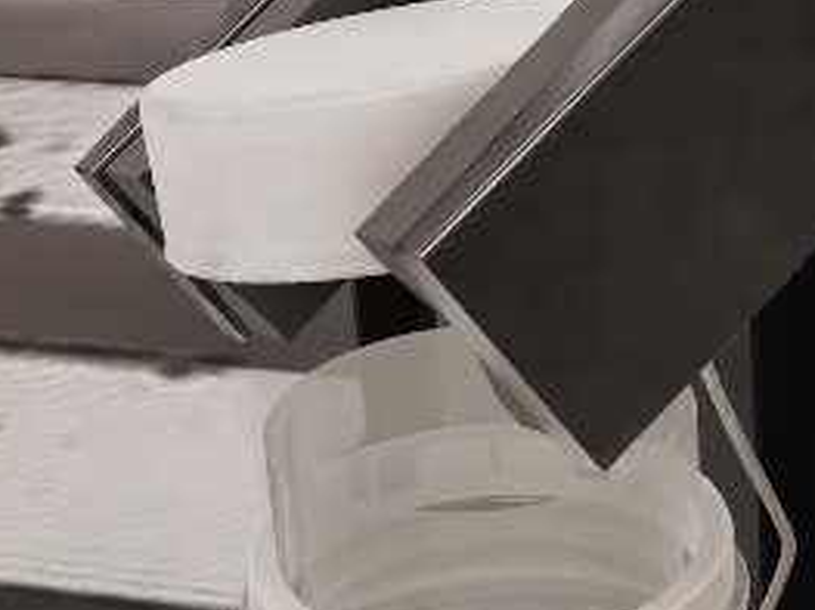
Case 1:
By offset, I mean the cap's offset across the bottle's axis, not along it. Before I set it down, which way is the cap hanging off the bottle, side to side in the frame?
Left

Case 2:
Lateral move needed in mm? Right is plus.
2.5 mm

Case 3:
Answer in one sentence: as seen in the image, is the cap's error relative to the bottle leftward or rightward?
Its error is leftward.

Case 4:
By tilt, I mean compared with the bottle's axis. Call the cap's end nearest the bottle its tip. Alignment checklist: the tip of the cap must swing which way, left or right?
left

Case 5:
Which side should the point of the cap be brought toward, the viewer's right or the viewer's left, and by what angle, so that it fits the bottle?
The viewer's left, 6°

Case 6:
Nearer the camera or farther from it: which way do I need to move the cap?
Farther from it.

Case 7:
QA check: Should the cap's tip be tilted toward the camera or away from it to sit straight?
The tip should be tilted 10° away from the camera.

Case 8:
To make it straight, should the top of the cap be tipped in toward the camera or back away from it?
It should be tipped 10 degrees in toward the camera.

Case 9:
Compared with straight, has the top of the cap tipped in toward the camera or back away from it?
It has tipped 10 degrees back away from the camera.
